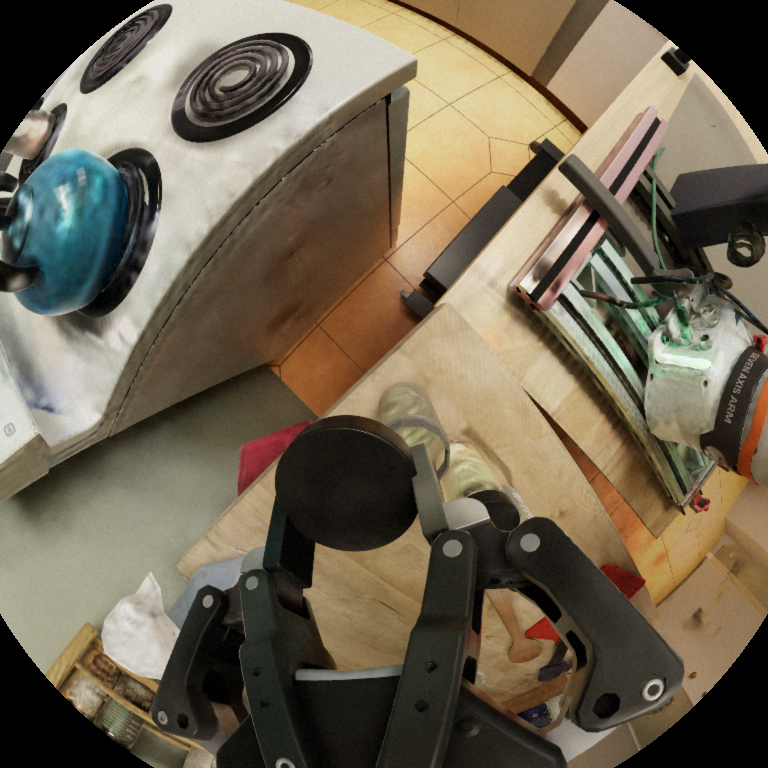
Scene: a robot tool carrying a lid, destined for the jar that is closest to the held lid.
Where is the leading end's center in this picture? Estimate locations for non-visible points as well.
(350, 479)
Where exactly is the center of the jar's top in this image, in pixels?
(411, 460)
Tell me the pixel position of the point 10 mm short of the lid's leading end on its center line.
(346, 493)
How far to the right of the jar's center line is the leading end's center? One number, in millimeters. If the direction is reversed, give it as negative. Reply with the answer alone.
-27
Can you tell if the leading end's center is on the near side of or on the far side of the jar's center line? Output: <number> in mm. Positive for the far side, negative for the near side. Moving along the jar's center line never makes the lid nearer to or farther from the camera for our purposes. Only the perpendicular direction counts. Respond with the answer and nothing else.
-20
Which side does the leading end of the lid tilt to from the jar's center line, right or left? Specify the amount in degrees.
right, 1°
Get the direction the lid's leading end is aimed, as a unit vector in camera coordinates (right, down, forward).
[0.04, -0.20, 0.98]
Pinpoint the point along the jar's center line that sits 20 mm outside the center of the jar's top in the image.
(414, 478)
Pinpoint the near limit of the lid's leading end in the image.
(349, 414)
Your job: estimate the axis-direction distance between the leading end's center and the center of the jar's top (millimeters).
57 mm
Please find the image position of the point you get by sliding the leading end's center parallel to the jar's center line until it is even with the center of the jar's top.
(363, 426)
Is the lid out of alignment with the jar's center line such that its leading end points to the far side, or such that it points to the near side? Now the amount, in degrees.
far side, 1°
